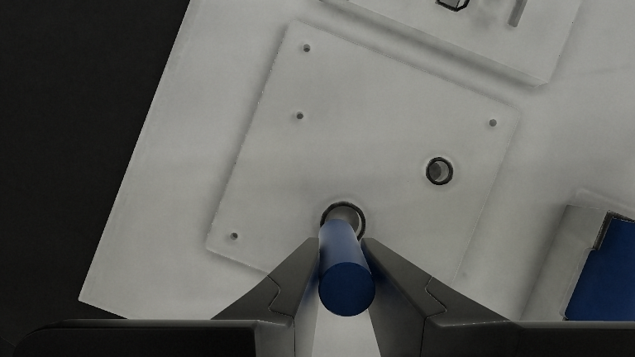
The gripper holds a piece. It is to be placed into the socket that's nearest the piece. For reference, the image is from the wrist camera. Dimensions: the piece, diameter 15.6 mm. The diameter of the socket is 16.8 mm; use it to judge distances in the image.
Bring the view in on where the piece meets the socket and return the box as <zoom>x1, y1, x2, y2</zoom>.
<zoom>290, 200, 400, 310</zoom>
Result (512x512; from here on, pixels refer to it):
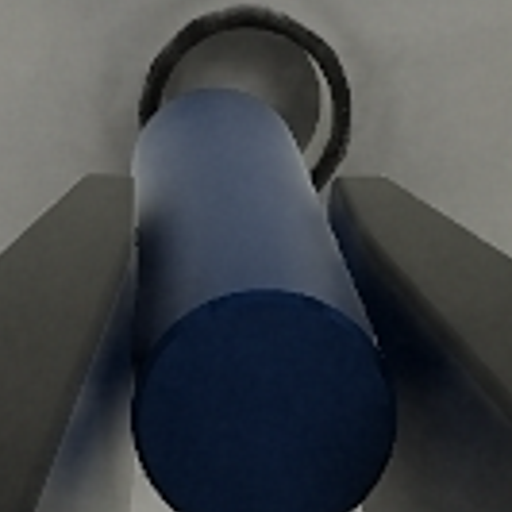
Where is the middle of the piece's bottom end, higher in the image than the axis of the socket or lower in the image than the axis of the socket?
Lower
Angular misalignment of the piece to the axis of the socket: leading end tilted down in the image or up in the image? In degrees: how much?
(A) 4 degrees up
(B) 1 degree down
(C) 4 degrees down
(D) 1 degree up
A
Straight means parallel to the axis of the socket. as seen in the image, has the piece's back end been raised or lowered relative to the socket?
it's been lowered.
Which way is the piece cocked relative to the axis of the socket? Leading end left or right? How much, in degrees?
1 degree right
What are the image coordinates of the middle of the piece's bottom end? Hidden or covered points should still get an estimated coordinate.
[215, 168]
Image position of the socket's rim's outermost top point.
[246, 27]
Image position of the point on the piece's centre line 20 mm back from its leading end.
[230, 244]
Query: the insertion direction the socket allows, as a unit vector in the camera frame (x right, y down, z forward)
[-0.02, -0.03, 1.00]
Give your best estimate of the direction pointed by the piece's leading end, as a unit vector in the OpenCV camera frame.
[0.01, -0.11, 0.99]
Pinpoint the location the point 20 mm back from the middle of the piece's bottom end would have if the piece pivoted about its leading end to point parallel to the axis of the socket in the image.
[236, 224]
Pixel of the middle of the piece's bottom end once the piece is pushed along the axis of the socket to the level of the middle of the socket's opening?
[211, 156]
